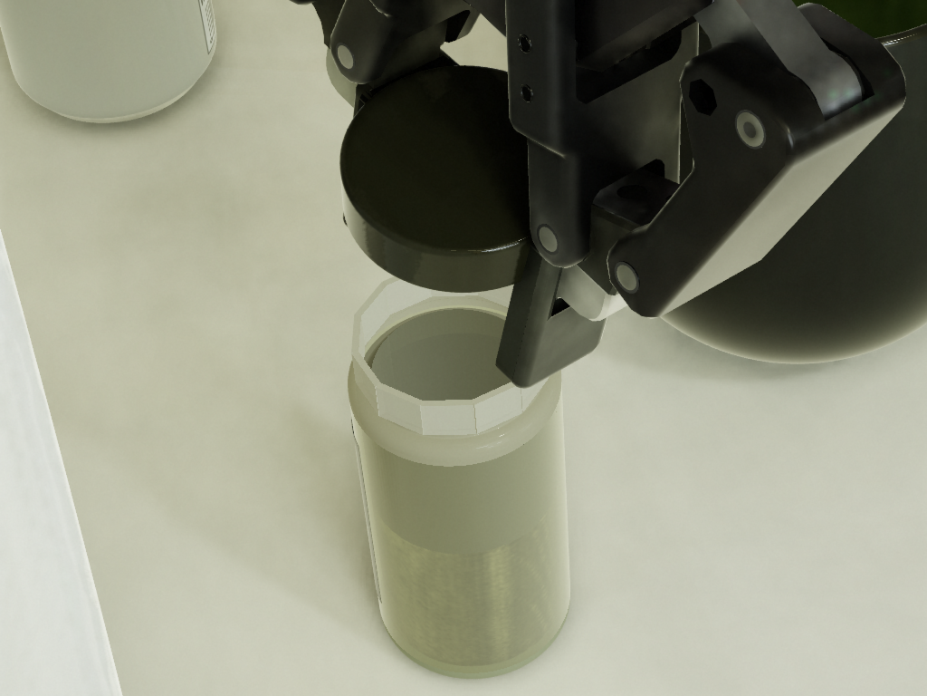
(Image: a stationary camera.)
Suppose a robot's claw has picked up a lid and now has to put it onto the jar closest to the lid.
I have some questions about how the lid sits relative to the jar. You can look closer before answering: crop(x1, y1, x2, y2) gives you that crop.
crop(250, 100, 680, 530)
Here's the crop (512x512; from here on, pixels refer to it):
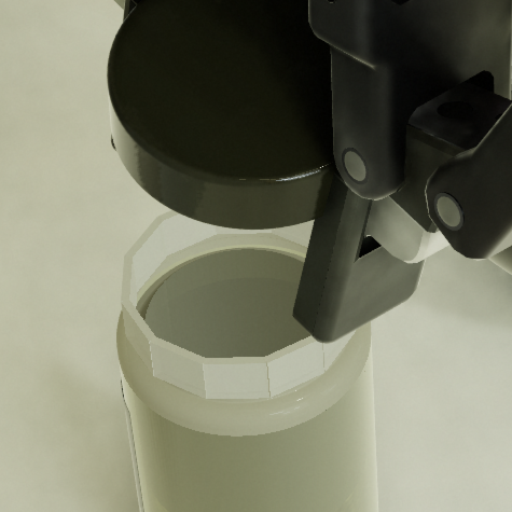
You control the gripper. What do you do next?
Swing the lid's rear end 2 degrees left and 7 degrees away from the camera, pivoting on its bottom. Shift the lid 4.9 mm left and 3.3 mm towards the camera. Then guide it straight on.
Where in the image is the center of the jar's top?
(237, 275)
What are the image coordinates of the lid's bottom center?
(254, 115)
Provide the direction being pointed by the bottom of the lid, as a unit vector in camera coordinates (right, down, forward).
[0.01, 0.58, 0.81]
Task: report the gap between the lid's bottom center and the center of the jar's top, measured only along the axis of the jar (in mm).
32.4
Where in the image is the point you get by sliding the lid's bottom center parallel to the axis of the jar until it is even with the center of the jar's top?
(266, 258)
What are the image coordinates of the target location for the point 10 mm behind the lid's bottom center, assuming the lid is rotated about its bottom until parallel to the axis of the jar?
(251, 67)
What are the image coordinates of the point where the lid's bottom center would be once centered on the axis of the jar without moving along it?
(224, 133)
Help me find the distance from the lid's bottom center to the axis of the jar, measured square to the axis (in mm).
5.9
